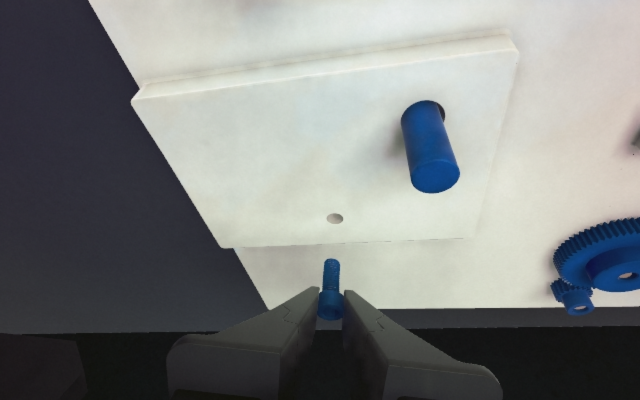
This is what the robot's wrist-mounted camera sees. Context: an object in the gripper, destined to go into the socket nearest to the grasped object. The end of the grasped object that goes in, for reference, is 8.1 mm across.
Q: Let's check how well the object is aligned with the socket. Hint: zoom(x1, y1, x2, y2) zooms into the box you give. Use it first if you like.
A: zoom(240, 200, 400, 360)
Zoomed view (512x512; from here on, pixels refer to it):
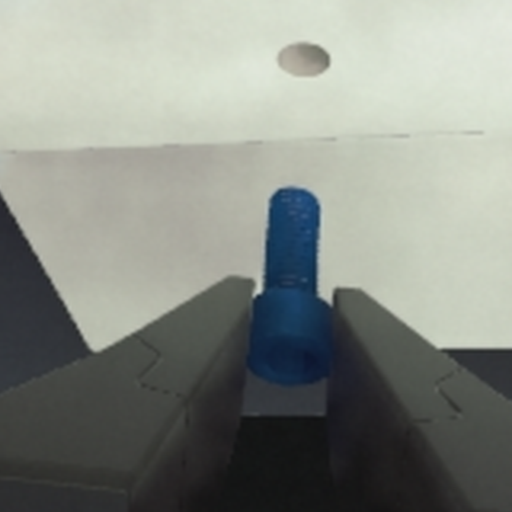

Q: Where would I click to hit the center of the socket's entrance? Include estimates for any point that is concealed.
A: (303, 61)

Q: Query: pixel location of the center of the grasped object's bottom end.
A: (295, 203)

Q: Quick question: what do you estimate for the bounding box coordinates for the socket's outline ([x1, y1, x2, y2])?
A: [277, 43, 329, 77]

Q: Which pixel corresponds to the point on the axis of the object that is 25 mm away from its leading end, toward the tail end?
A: (290, 343)

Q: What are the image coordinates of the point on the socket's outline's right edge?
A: (330, 62)

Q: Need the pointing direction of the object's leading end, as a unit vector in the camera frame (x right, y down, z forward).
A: [0.06, -0.63, 0.78]

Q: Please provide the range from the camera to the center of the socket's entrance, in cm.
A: 18.7 cm

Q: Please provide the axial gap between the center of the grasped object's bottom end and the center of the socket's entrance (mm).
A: 27.6 mm

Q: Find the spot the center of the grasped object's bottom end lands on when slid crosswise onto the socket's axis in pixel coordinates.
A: (295, 197)

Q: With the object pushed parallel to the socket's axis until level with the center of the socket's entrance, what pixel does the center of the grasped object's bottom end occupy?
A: (302, 67)

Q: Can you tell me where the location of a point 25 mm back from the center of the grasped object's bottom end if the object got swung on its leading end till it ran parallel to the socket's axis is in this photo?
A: (286, 355)

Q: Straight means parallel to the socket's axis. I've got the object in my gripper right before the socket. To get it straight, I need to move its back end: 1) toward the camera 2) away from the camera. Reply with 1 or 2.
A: 2

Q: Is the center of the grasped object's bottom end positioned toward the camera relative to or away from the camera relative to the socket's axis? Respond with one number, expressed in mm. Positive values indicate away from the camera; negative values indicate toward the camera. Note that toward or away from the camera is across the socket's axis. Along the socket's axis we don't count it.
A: +1.8

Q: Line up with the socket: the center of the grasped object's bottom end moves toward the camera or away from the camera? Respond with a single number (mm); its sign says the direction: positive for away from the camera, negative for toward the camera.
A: -1.8
